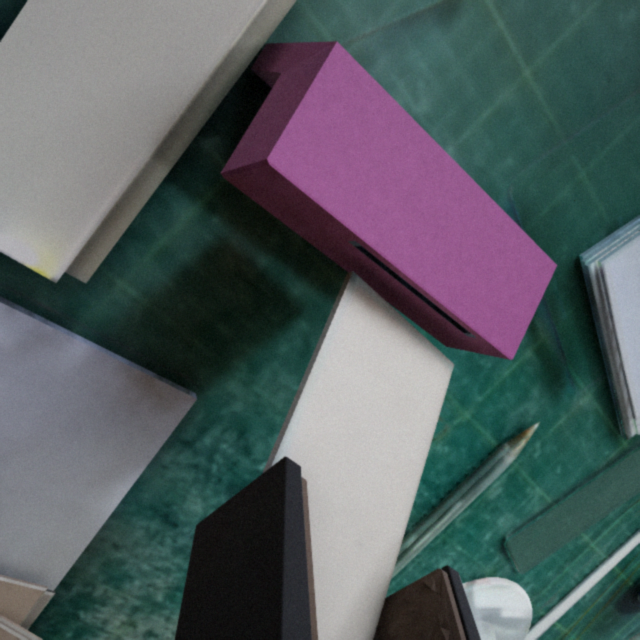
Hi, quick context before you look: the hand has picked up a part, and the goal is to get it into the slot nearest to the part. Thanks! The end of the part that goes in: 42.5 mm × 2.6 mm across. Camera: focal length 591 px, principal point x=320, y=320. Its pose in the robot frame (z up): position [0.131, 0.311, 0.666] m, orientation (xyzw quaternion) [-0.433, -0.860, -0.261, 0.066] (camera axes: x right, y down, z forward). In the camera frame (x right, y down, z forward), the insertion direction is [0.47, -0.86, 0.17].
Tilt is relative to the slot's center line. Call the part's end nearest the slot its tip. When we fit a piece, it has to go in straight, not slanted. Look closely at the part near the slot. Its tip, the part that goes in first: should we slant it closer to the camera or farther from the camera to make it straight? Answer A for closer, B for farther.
A
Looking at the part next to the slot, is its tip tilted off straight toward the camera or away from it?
Its tip is tilted off away from the camera.
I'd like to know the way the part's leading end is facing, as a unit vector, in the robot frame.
[-0.77, 0.12, -0.62]
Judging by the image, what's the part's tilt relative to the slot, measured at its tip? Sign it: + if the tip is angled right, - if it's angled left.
-7°
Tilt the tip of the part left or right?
Right
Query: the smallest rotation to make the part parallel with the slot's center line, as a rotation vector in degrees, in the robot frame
[-2, 20, 6]
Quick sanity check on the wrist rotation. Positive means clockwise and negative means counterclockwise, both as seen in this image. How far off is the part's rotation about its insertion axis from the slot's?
-3°
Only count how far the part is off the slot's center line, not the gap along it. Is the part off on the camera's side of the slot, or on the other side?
the other side
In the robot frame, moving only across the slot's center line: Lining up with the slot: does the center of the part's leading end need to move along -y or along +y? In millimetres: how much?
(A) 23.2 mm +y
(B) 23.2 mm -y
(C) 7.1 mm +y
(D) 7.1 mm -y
D
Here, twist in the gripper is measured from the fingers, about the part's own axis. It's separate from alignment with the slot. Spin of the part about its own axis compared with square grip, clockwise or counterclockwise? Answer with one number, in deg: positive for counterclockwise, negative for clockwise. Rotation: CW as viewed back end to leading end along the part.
1
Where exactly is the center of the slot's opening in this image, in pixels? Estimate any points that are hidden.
x=416, y=292
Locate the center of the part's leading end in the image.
x=403, y=319
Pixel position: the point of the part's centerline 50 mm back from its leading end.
x=343, y=490
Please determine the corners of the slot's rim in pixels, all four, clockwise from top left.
x=354, y=246, x=362, y=246, x=471, y=334, x=463, y=332
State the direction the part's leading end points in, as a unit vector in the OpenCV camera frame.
[0.35, -0.79, 0.50]
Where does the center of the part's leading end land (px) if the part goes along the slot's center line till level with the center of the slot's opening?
x=411, y=303
